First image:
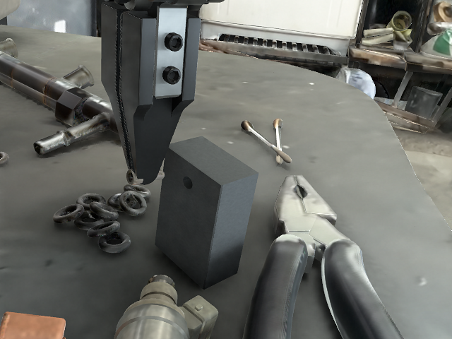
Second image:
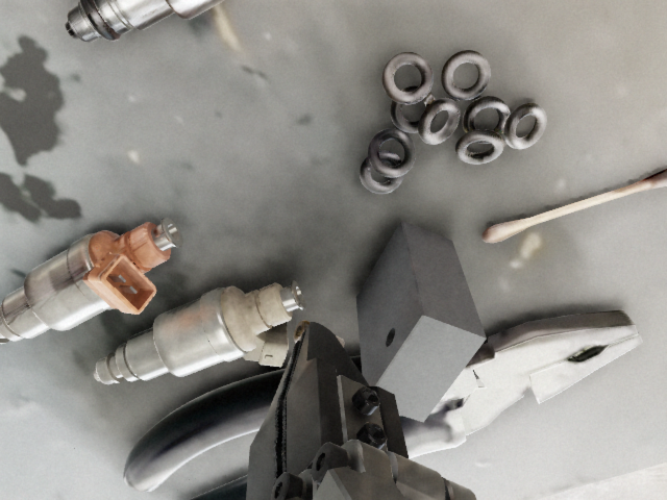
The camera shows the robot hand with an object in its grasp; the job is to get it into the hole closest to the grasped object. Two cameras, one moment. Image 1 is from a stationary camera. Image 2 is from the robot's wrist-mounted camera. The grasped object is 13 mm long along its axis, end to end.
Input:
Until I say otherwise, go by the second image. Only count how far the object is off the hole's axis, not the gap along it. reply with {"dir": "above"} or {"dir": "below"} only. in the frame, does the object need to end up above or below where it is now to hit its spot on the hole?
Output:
{"dir": "above"}
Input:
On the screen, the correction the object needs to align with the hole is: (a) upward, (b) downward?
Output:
(a) upward
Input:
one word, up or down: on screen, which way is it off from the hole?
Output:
down
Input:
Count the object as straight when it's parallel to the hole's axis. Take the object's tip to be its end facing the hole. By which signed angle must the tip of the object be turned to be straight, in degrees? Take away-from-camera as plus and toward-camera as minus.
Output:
-10°
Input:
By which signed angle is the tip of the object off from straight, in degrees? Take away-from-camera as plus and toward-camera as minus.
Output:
+10°
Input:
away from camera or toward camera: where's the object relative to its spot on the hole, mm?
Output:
toward camera, 6.1 mm
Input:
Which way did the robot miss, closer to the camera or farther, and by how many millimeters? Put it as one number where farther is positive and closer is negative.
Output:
-6.1 mm
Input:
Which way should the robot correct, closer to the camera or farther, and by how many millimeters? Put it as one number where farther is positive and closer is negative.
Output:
+6.1 mm
